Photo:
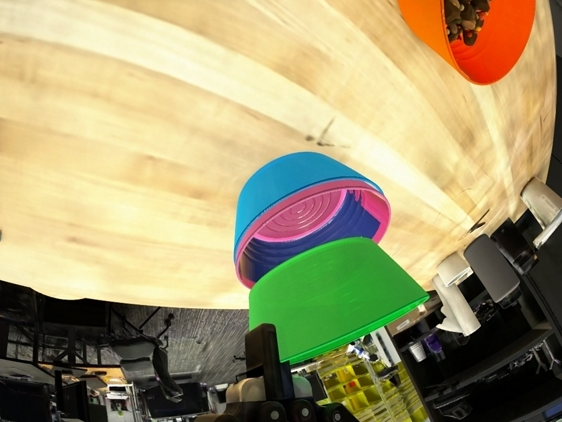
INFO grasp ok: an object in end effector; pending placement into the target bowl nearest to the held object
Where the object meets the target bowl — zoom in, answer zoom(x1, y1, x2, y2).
zoom(170, 140, 450, 420)
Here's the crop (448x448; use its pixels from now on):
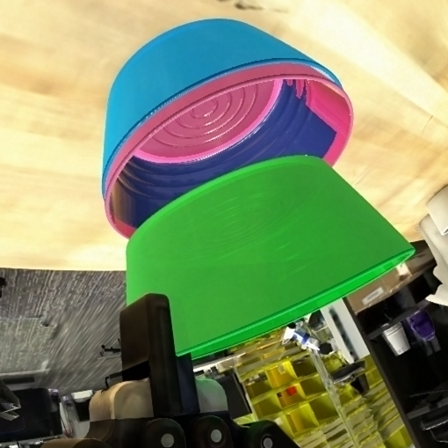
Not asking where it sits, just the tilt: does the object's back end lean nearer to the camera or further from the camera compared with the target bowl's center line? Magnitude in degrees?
6° further
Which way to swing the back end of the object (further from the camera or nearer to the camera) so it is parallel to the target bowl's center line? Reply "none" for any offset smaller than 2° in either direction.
nearer
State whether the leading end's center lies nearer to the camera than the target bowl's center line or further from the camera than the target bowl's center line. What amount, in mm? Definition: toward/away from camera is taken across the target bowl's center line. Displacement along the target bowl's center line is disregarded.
0 mm
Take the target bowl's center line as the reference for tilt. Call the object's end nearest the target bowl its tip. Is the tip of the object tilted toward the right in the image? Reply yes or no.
yes
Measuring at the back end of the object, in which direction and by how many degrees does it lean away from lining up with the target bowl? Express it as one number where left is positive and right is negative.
+2°
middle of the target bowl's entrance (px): [238, 179]
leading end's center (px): [232, 216]
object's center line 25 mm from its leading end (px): [254, 269]
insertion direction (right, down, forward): [-0.31, -0.70, 0.65]
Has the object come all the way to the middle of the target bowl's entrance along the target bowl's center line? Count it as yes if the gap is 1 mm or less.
no
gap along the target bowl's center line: 14 mm
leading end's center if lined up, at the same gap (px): [252, 206]
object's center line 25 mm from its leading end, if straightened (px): [255, 267]
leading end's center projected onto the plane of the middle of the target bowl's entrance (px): [219, 189]
